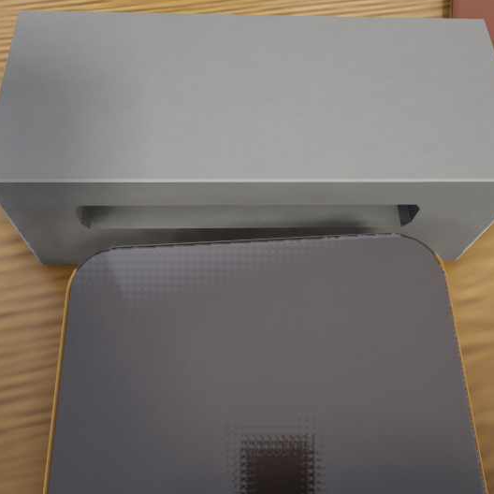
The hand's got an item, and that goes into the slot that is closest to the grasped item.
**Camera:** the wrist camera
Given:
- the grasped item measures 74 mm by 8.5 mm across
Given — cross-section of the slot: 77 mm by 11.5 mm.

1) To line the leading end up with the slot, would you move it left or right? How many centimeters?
0.04 cm left
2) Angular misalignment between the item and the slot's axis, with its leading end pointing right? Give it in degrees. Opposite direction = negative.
0
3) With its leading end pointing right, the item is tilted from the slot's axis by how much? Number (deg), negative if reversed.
0
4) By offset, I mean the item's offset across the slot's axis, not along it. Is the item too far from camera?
No
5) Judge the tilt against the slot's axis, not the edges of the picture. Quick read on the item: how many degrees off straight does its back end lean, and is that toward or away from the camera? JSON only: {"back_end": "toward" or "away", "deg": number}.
{"back_end": "away", "deg": 4}
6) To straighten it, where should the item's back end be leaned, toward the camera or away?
It should be leaned toward the camera.
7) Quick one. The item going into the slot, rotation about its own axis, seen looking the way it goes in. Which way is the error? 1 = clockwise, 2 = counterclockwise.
2
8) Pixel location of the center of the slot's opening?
(249, 216)
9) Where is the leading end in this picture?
(252, 243)
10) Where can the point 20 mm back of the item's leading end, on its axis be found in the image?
(256, 343)
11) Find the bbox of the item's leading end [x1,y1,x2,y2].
[96, 229, 416, 257]
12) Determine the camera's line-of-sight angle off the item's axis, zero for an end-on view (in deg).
70
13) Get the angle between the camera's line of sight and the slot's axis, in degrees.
63
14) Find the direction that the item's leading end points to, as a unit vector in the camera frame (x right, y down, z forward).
[-0.03, -0.90, 0.42]
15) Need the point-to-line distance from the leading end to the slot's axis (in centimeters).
0.84
